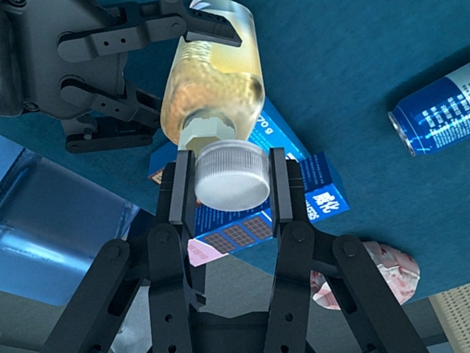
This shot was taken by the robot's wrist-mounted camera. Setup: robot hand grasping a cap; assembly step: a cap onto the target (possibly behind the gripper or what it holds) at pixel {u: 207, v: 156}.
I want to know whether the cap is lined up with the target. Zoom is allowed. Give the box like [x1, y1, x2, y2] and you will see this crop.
[160, 40, 350, 230]
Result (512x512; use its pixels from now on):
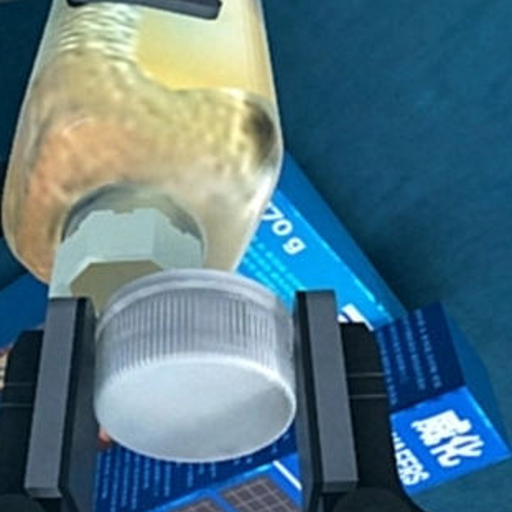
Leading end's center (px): (194, 334)
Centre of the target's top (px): (129, 315)
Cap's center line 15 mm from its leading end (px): (194, 402)
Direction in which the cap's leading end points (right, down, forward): [-0.01, -0.82, 0.58]
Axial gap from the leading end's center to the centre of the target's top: 7.4 mm
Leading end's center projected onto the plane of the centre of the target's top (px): (194, 308)

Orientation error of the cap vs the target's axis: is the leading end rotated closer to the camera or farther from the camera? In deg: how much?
Closer, 10 deg

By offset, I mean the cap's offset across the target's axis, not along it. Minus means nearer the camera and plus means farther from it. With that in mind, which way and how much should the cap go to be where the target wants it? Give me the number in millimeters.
+2.3 mm
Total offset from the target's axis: 12.7 mm
